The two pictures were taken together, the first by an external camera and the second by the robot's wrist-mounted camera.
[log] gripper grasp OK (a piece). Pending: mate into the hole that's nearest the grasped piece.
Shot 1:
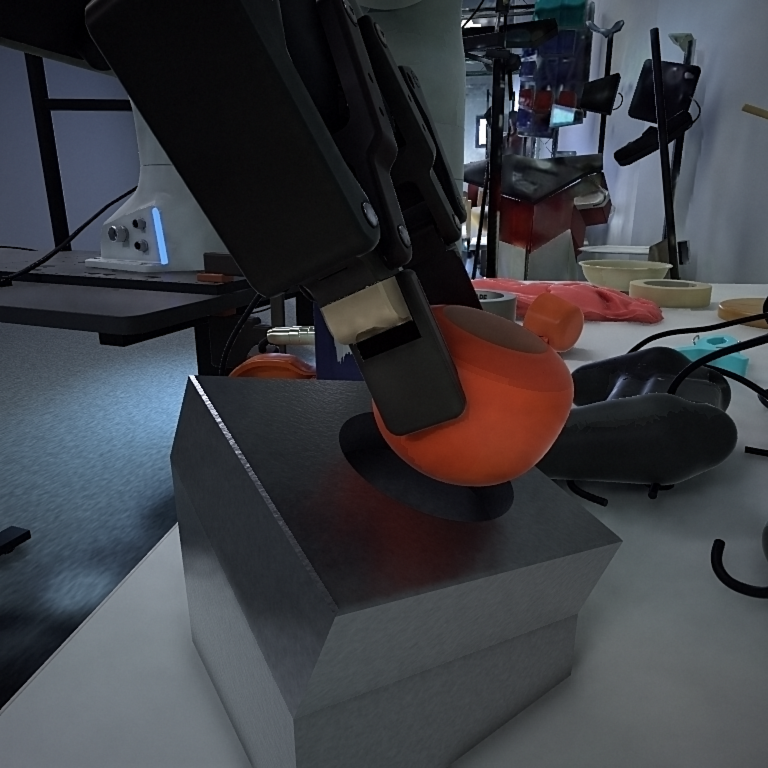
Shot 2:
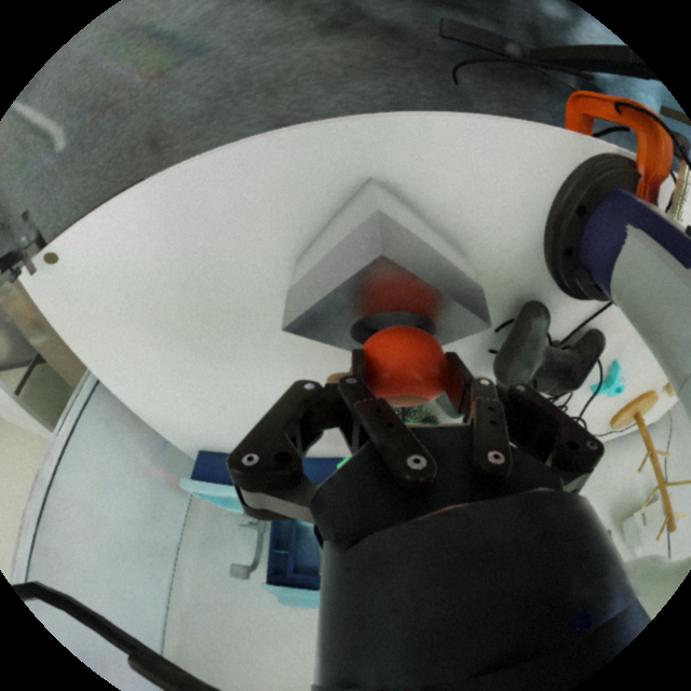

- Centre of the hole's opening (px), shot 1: (427,460)
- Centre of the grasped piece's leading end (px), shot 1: (440,455)
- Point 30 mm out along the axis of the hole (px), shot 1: (464,373)
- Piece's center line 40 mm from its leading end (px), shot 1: (488,339)
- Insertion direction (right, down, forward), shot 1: [-0.33, 0.87, 0.38]
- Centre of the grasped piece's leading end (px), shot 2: (400,336)
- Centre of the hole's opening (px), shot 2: (393,333)
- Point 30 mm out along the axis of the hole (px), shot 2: (395,377)
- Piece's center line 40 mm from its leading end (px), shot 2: (402,395)
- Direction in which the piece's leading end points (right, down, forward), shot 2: [0.04, -0.91, 0.41]
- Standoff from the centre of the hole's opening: 0.7 mm
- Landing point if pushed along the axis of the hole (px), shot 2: (400,335)
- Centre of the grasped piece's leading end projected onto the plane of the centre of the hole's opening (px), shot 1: (440,457)

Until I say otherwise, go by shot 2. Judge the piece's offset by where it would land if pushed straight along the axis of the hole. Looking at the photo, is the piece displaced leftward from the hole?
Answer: No

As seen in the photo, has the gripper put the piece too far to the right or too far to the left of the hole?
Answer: It has put it too far to the right.

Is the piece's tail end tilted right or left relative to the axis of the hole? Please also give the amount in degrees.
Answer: Left, 1°

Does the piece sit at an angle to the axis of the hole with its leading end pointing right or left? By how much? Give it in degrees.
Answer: Right, 1°

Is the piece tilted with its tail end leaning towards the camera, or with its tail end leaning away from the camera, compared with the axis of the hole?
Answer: Towards

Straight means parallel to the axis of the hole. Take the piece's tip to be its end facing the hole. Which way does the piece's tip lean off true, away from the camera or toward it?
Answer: Away

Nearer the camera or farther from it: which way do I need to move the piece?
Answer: Nearer the camera.

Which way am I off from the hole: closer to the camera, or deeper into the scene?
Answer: Deeper into the scene.

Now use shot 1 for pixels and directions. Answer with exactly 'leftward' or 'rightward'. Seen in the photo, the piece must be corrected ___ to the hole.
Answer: leftward

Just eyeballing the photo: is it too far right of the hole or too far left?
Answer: It's too far right.

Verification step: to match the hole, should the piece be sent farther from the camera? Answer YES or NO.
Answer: NO

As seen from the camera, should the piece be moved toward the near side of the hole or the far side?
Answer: near
